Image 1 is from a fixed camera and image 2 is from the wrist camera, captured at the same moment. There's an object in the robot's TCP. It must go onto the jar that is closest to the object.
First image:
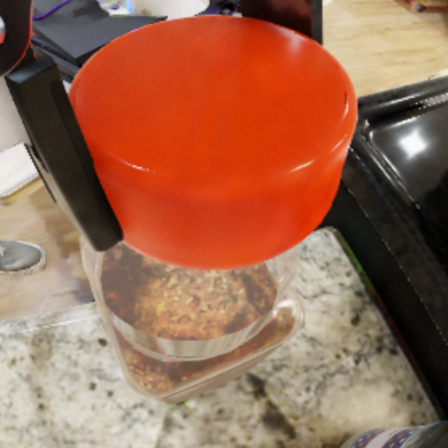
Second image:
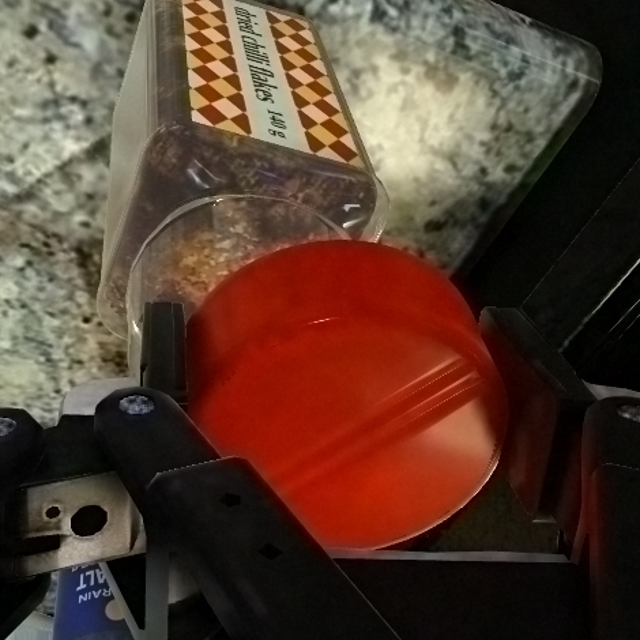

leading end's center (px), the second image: [324, 370]
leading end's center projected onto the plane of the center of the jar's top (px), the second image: [315, 332]
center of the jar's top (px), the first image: [190, 230]
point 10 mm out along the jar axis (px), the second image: [256, 393]
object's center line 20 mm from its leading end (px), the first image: [211, 81]
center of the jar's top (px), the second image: [251, 359]
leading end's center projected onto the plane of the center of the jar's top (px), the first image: [209, 184]
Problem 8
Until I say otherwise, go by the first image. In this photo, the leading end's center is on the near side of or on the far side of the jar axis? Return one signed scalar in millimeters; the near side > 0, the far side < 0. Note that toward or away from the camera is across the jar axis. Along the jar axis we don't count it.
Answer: -14
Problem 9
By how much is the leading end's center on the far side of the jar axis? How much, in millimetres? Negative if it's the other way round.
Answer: 14
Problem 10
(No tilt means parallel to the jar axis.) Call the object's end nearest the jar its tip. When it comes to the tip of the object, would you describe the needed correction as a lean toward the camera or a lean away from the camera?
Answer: Away
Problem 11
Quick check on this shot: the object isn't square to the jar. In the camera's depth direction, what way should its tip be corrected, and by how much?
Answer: Away from the camera, 3°
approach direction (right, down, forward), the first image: [-0.03, 0.70, 0.72]
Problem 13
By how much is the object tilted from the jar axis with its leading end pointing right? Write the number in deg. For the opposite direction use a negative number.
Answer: 4
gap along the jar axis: 11 mm
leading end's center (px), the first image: [212, 154]
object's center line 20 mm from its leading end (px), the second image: [342, 441]
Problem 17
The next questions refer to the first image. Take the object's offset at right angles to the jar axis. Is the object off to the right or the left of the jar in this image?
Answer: The right
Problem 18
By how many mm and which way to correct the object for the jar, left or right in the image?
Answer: 4 mm left
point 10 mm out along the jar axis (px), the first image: [191, 207]
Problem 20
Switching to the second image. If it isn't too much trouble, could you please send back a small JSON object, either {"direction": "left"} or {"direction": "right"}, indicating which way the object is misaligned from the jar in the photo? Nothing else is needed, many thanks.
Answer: {"direction": "right"}
